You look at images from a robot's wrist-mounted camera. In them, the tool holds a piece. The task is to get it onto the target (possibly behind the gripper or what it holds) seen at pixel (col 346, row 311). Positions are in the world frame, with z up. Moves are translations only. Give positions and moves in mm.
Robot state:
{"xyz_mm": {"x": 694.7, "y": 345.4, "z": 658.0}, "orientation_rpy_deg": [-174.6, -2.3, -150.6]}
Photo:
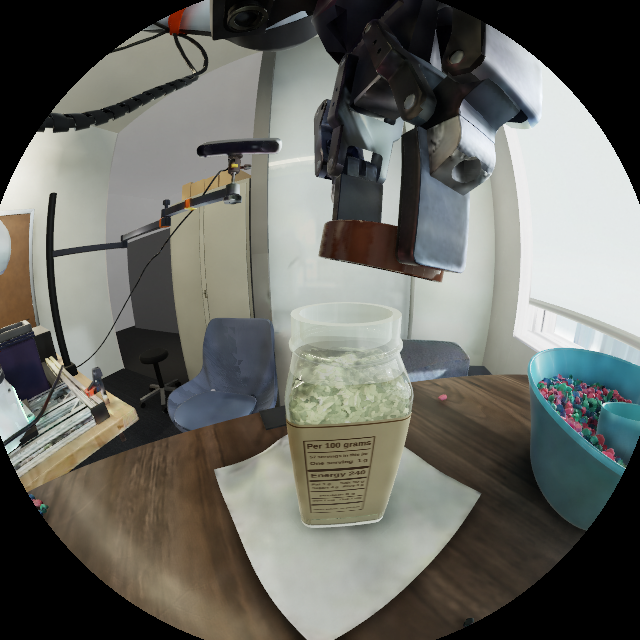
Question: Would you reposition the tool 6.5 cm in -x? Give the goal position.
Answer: {"x": 629.7, "y": 345.4, "z": 658.0}
